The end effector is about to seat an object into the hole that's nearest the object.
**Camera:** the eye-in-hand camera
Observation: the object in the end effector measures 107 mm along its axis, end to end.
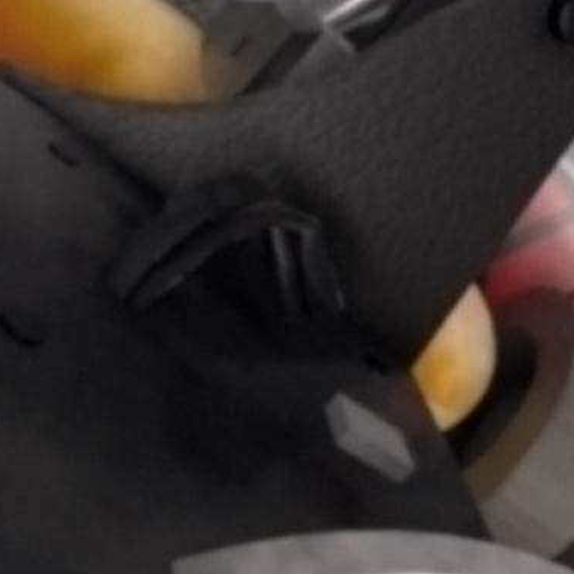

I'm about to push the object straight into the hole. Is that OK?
Yes. It's lined up and straight, so guide it straight in.
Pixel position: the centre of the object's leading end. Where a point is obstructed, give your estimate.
[467, 394]
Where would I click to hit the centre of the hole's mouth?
[472, 401]
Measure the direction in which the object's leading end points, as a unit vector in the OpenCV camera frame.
[0.74, 0.61, 0.28]
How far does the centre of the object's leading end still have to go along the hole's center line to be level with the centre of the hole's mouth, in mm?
1.4 mm
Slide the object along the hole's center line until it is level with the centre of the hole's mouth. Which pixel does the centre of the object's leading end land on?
[474, 399]
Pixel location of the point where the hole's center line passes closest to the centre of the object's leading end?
[466, 396]
